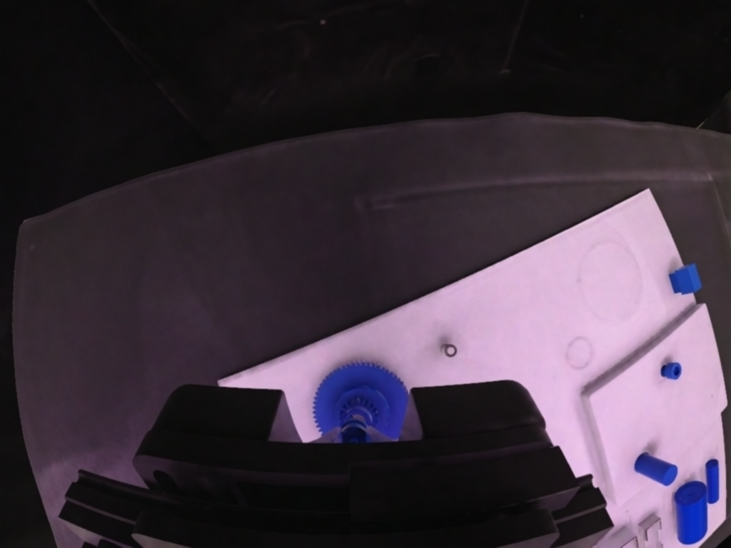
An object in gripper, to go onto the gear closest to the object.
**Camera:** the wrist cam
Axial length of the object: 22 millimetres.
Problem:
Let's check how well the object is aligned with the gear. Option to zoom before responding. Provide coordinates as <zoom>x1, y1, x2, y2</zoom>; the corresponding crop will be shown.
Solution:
<zoom>300, 370, 400, 470</zoom>
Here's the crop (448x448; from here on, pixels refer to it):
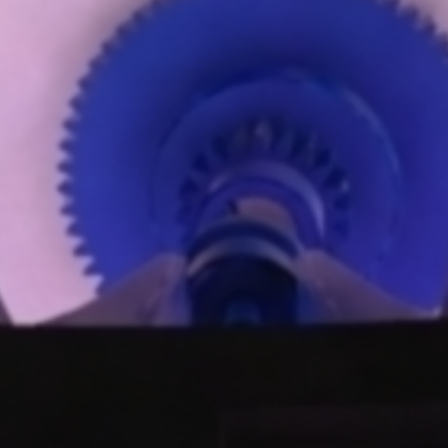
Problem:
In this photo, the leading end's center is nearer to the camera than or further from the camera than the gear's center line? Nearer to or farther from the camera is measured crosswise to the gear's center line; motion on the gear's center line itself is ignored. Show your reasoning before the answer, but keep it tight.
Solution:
Leading end at (243, 274), gear at (255, 238)
Gap along the axis ≈ 12.9 mm
Pushed straight on, it lands at (253, 245)
Its miss has a component of 7.4 px further from the camera
Scale that way ≈ 7.9 px/mm
Offset = 7.4 / 7.9 = 0.9 mm
Answer: further
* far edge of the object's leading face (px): (225, 332)
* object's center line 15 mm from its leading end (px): (242, 315)
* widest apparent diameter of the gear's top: 129 px
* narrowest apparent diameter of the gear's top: 120 px
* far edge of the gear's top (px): (237, 296)
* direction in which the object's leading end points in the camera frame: [-0.02, 0.16, 0.99]
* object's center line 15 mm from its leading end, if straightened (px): (231, 313)
